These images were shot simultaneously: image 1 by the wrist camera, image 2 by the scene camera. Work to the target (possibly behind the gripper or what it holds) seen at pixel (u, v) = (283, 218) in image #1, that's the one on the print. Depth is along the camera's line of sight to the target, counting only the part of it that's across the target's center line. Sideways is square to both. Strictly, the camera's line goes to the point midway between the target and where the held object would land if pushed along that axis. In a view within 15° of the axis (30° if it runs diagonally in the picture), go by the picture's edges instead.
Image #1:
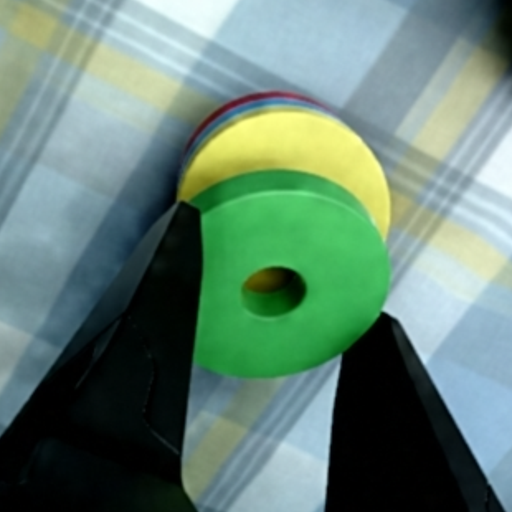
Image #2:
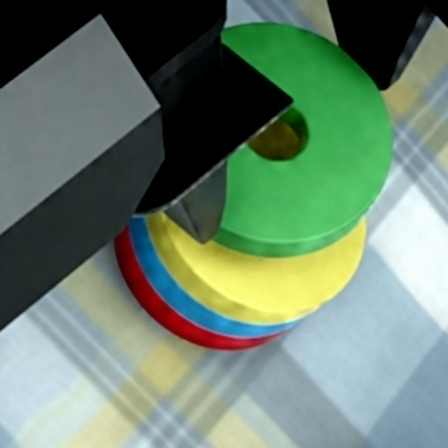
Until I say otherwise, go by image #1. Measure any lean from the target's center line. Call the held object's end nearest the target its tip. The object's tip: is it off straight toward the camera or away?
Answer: Toward, by 15.1°.

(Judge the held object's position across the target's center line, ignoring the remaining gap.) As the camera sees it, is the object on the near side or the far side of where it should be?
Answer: the far side

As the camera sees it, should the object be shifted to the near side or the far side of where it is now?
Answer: the near side

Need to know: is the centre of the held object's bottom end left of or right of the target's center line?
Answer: left

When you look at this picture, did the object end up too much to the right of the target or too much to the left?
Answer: left
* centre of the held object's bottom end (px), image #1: (266, 267)
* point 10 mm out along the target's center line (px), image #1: (289, 235)
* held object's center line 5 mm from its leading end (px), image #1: (270, 283)
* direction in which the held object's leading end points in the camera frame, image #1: [-0.10, -0.53, 0.84]
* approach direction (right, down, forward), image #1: [-0.03, -0.30, 0.95]
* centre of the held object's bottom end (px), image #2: (267, 148)
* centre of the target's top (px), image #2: (265, 203)
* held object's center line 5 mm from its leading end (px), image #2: (272, 136)
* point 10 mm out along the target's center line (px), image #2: (288, 182)
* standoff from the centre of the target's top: 11.5 mm
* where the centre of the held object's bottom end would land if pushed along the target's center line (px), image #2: (241, 173)
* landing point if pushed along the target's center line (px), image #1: (261, 245)
